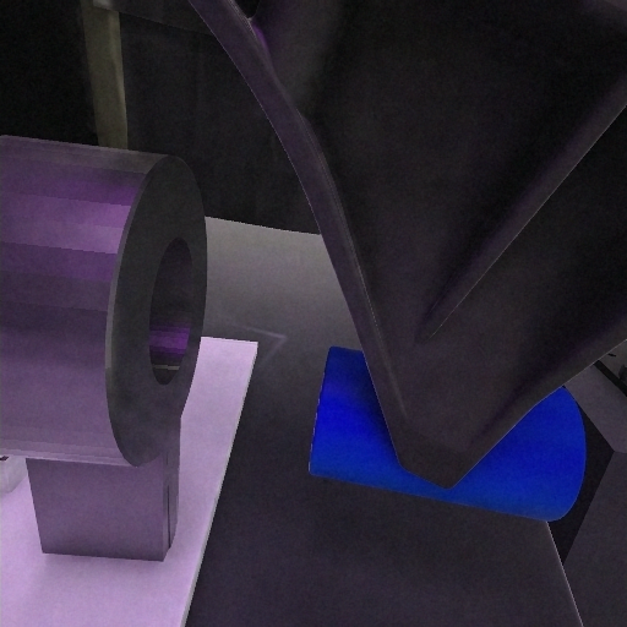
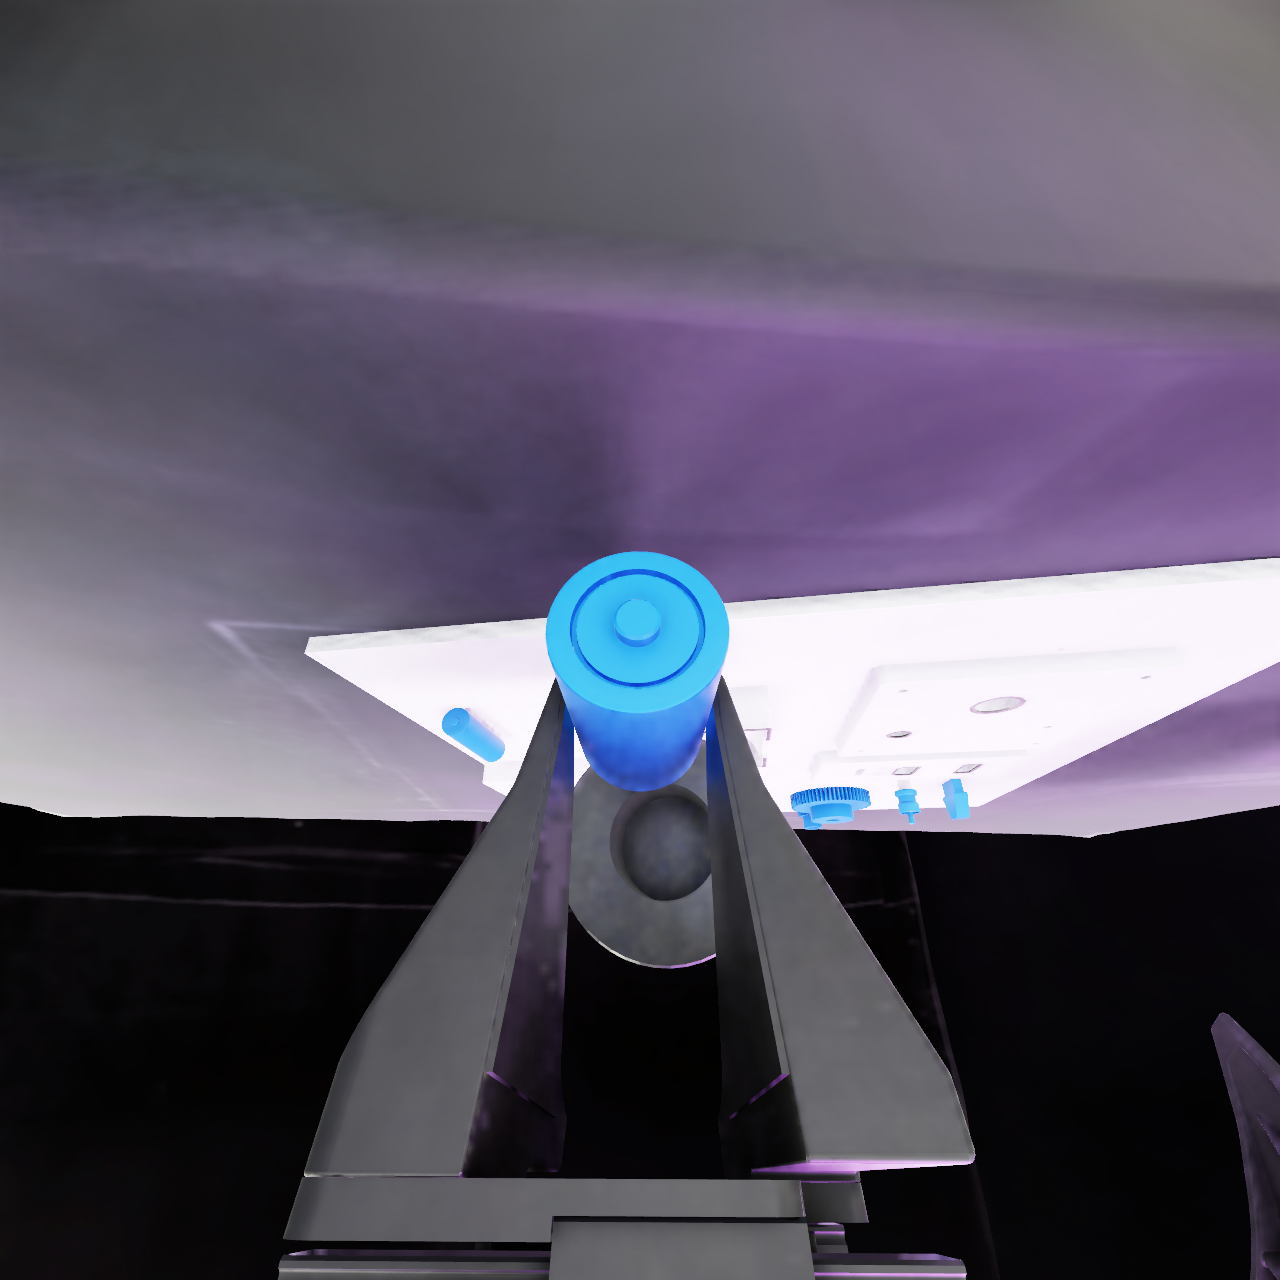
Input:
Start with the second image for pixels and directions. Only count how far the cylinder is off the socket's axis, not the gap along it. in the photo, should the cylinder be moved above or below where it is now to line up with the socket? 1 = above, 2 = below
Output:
2
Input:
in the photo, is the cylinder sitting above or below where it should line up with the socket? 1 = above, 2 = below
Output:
1
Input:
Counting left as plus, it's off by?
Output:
1.1 mm
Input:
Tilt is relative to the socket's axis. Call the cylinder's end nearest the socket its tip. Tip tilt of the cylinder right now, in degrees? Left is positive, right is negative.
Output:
+9°
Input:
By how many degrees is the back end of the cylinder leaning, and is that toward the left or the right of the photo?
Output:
9°, toward the right.
